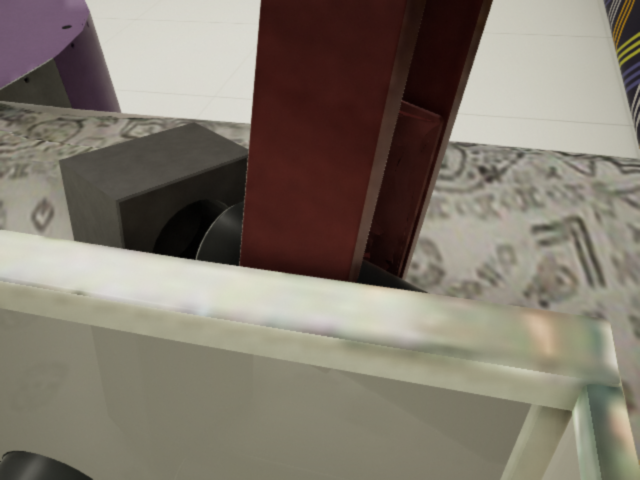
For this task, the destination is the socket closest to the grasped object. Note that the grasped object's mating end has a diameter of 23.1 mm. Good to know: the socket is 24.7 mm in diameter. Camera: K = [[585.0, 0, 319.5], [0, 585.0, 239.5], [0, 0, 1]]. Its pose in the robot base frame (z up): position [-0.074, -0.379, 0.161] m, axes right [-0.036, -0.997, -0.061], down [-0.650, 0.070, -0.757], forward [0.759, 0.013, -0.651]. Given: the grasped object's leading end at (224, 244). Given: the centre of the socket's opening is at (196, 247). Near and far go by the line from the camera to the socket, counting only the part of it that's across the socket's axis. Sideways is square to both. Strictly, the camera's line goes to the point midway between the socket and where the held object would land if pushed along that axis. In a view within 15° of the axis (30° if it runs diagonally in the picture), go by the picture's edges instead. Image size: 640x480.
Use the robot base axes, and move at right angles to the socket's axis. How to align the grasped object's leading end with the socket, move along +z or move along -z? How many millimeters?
-z, 5.0 mm
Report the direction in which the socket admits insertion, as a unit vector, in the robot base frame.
[0.71, 0.70, 0.00]
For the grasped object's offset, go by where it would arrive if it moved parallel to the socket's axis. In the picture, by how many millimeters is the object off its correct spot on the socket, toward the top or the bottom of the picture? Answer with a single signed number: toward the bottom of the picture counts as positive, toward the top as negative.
-4.2 mm
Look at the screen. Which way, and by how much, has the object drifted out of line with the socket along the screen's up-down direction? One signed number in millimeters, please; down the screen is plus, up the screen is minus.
-4.2 mm
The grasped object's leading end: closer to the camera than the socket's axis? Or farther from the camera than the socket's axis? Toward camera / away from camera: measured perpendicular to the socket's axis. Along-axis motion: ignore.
closer
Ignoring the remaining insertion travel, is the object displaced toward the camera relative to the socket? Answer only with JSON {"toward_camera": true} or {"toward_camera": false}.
{"toward_camera": true}
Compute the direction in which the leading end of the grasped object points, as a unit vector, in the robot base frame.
[0.55, 0.81, 0.18]
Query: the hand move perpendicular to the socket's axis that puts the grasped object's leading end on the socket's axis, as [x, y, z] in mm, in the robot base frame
[-1.3, 1.3, -5.0]
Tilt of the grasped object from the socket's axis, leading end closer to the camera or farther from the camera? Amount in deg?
closer, 15°
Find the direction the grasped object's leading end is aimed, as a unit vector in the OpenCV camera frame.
[-0.84, -0.44, 0.31]
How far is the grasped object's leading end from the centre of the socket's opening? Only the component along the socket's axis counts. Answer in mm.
9.4 mm
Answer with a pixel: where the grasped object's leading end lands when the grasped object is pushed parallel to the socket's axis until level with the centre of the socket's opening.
(198, 227)
